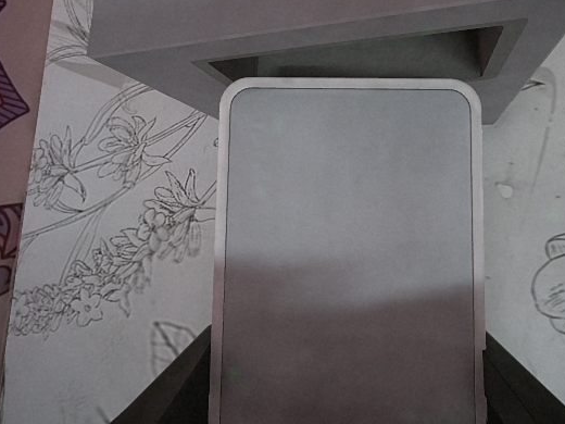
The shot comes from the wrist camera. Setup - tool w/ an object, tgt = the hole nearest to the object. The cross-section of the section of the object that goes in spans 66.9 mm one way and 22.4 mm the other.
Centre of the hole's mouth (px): [349, 70]
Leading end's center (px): [349, 89]
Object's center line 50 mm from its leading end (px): [347, 266]
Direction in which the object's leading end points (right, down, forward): [0.01, -1.00, 0.07]
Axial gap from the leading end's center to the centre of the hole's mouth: 3.1 mm
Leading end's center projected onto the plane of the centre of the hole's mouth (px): [349, 79]
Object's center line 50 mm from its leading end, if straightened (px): [347, 270]
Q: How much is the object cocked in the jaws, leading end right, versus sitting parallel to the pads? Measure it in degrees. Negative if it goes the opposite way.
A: 1.1
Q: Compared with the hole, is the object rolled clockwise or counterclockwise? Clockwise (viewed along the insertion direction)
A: Clockwise
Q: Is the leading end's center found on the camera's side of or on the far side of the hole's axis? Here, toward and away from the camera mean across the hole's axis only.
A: Far side
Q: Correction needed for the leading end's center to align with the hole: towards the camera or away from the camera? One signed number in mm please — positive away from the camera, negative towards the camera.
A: -5.6
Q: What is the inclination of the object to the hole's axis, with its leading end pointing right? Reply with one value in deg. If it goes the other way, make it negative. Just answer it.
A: 0.1
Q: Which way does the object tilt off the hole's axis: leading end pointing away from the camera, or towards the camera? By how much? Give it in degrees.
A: Towards, 5.5°
